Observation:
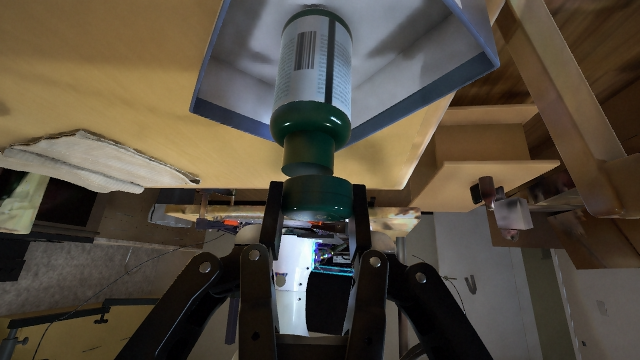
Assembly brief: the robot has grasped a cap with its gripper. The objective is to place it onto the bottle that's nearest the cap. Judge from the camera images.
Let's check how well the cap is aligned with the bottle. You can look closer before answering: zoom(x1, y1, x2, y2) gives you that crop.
zoom(250, 100, 390, 240)
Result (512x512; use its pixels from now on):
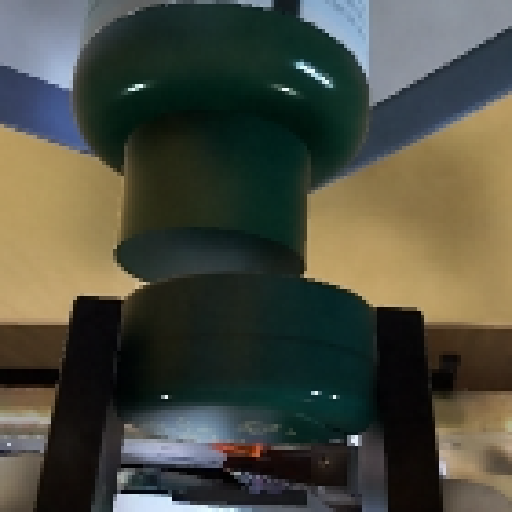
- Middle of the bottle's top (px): (210, 264)
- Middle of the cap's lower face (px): (248, 312)
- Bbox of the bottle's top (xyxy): [114, 227, 306, 295]
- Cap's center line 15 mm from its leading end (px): (245, 407)
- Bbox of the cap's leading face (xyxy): [121, 270, 376, 344]
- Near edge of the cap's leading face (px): (255, 270)
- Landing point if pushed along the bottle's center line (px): (251, 260)
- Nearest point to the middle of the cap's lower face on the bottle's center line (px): (206, 315)
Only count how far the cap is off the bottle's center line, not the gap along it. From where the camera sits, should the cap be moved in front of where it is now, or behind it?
behind
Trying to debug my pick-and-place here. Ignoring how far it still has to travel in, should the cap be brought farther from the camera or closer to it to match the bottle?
Farther
